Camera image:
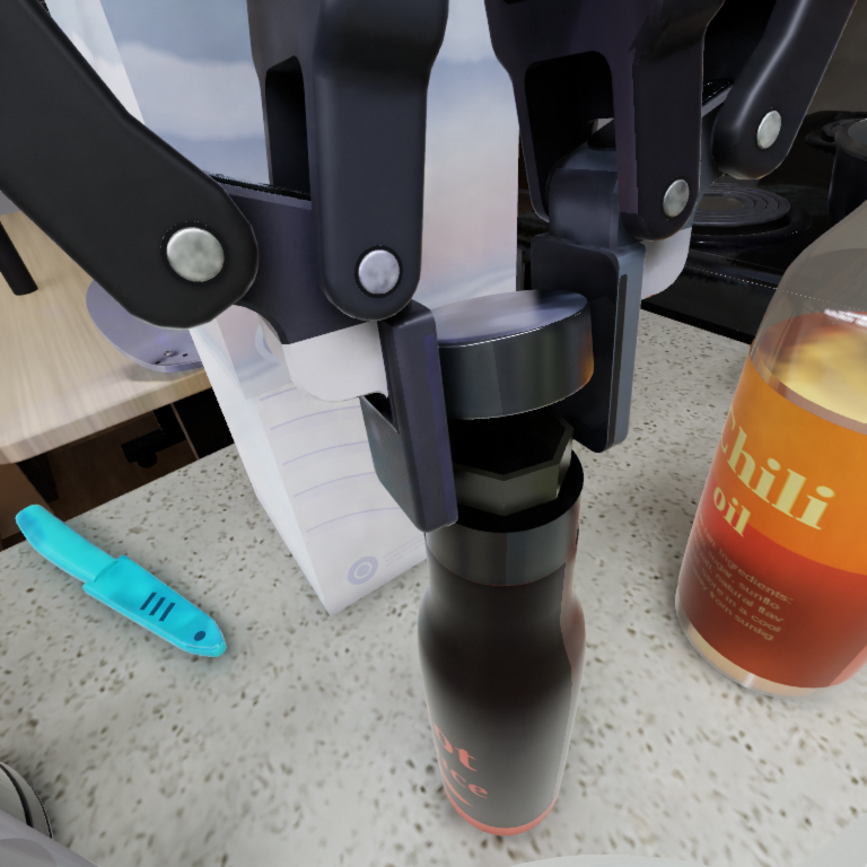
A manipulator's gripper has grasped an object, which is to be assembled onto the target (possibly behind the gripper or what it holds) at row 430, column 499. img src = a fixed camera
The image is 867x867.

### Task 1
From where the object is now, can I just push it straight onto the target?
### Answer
No. Tilt the object's upper end 7° right and 13° to the near side, pivoting on its leading end. Then guide it straight on.
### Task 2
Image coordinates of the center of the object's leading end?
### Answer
[497, 382]
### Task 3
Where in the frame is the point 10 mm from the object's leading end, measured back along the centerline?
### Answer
[489, 326]
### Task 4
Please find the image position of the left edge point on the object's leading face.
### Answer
[407, 394]
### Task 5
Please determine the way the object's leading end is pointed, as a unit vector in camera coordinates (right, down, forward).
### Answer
[0.18, 0.90, 0.40]
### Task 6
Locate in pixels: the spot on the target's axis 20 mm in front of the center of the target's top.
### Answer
[499, 335]
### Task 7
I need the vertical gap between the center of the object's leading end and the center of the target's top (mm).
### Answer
11.0
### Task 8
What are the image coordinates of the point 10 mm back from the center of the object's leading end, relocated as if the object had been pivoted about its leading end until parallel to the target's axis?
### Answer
[496, 330]
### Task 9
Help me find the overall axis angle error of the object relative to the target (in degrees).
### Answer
15
